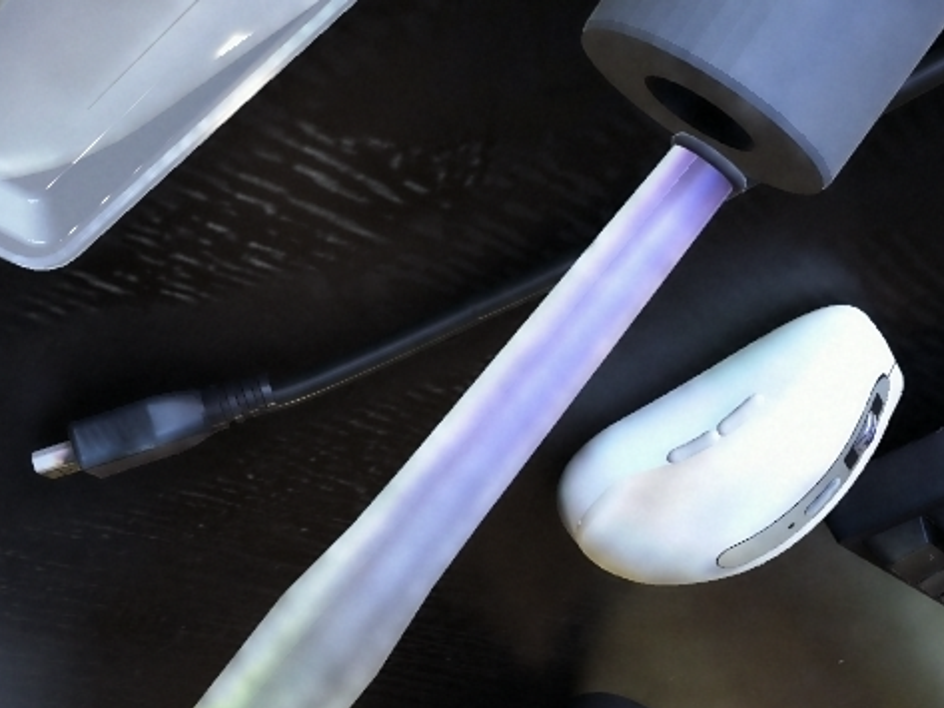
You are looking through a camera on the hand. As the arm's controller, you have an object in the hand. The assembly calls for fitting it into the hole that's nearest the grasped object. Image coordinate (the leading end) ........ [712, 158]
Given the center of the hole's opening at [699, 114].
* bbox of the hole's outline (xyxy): [644, 75, 755, 151]
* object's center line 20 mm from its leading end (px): [529, 385]
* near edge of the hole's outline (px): [707, 100]
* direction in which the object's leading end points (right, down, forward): [0.60, -0.77, -0.20]
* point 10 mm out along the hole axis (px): [621, 225]
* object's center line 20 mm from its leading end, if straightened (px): [544, 397]

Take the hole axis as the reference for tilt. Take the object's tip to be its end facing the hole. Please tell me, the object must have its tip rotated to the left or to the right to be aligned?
To the left.

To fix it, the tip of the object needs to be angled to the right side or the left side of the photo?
It needs to be angled to the left side.

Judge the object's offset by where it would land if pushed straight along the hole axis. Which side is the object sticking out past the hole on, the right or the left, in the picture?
right

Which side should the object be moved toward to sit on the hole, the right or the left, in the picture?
left

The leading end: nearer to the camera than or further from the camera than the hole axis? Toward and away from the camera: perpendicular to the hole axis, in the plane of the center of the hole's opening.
nearer

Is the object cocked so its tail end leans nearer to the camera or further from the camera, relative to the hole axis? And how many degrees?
further, 1°

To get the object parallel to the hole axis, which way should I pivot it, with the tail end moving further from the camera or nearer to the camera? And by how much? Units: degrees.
nearer, 1°
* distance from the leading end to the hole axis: 9.4 mm
